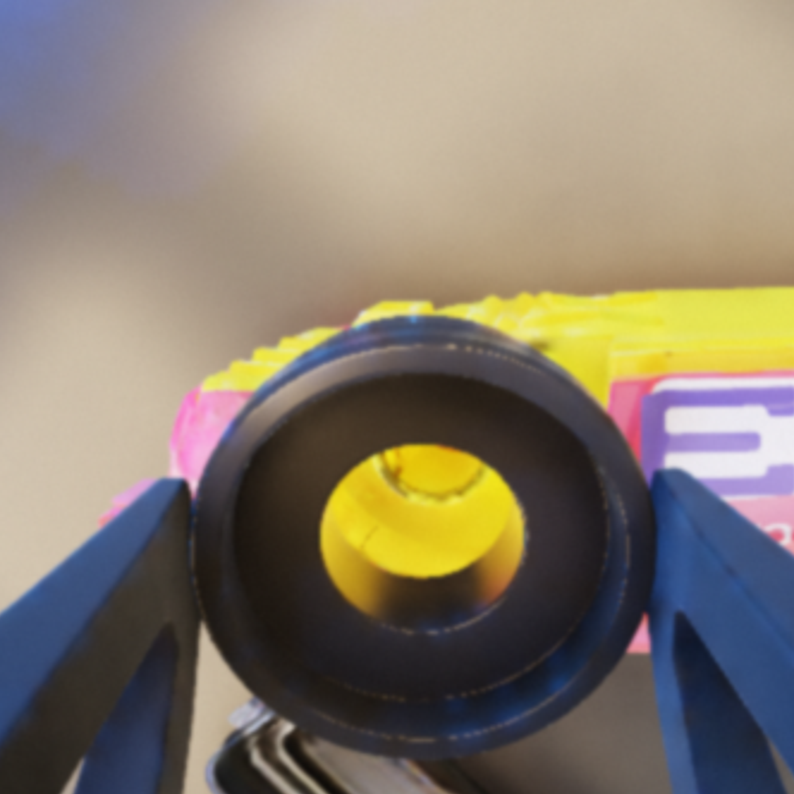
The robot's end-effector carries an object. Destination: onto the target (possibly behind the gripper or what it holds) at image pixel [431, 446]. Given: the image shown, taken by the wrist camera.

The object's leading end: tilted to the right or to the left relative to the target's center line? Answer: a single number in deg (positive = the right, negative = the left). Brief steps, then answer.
Leading end at (421, 494)
20 mm back along its center line: (422, 557)
If it were straight, that would be at (384, 551)
The difference has a component of 38.0 px to the right
At about 9.83 px/mm, that's 38.0 / 9.83 = 3.9 mm
Its rear end leans asin(3.9 / 20) = 11° that way, so its leading end points to the left
So: -11
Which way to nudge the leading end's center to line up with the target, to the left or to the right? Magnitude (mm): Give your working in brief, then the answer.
Leading end at (421, 494), target at (431, 446)
Gap along the axis ≈ 40.5 mm
Pushed straight on, it lands at (470, 418)
Its miss has a component of 38.5 px to the right
Scale that way ≈ 6.34 px/mm
Offset = 38.5 / 6.34 = 6.1 mm
So: Left, 6.1 mm
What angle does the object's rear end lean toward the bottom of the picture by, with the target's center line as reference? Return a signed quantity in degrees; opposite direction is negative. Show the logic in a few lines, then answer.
Leading end at (421, 494)
20 mm back along its center line: (422, 557)
If it were straight, that would be at (384, 551)
The difference has a component of 4.2 px toward the bottom of the picture
At about 9.07 px/mm, that's 4.2 / 9.07 = 0.5 mm
Its rear end leans asin(0.5 / 20) = 1° that way, so its leading end points toward the top of the picture
So: 1
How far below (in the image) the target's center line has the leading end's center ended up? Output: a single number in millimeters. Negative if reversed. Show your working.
Leading end at (421, 494), target at (431, 446)
Gap along the axis ≈ 40.5 mm
Pushed straight on, it lands at (470, 418)
Its miss has a component of 29.8 px toward the top of the picture
Scale that way ≈ 6.12 px/mm
Offset = 29.8 / 6.12 = 4.9 mm
So: -4.9
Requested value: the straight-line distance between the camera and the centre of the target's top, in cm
16.8 cm
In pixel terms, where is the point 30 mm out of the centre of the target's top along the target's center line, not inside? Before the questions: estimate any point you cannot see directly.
(390, 503)
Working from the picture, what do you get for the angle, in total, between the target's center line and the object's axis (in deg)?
11°
